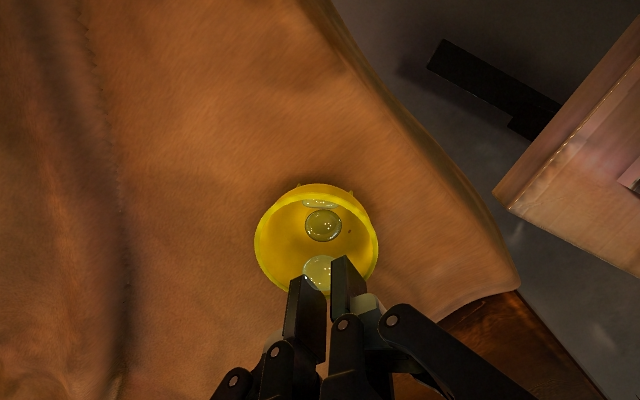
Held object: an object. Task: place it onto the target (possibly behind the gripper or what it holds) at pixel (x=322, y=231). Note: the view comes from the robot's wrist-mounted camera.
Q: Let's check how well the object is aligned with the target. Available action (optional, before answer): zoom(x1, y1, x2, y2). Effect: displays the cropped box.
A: zoom(280, 210, 390, 320)
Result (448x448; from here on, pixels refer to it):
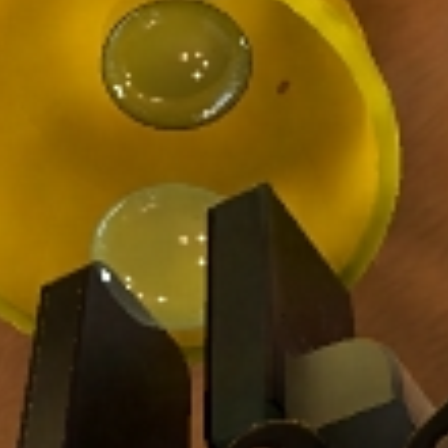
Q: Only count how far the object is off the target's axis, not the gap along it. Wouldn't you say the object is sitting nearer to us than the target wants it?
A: No
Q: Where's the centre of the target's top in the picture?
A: (171, 86)
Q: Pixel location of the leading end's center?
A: (177, 243)
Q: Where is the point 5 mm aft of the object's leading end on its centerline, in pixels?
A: (174, 270)
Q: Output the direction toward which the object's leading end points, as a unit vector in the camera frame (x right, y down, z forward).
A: [0.08, -0.46, 0.88]
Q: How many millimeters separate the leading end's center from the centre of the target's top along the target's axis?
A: 21.3 mm
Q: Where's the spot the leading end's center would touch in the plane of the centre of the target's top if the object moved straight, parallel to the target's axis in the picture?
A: (190, 148)
